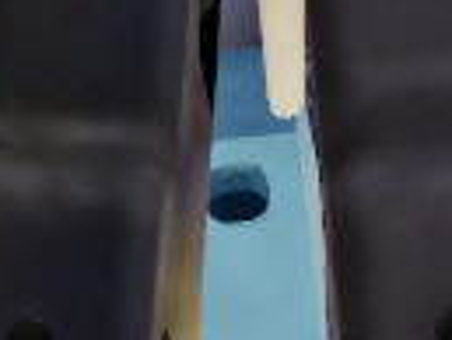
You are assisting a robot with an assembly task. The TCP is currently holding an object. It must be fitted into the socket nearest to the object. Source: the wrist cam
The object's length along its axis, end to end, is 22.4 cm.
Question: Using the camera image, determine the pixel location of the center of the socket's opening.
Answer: (236, 192)
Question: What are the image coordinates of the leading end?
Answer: (286, 106)
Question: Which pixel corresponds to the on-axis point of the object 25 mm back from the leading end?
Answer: (282, 33)
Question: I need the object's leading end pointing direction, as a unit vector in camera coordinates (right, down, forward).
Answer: [-0.03, 0.49, 0.87]
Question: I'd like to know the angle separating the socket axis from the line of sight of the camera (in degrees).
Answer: 15.7 degrees
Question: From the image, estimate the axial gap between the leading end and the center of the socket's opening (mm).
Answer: 17 mm
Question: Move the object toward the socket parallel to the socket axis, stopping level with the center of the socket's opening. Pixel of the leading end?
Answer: (286, 145)
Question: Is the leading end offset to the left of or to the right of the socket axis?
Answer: Right
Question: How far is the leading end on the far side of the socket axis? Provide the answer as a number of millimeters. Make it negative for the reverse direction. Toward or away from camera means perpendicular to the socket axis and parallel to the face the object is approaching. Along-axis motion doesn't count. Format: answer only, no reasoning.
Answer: 6
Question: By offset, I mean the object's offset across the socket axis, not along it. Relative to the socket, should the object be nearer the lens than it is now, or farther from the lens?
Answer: Nearer
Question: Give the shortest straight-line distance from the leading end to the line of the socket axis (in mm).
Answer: 9 mm
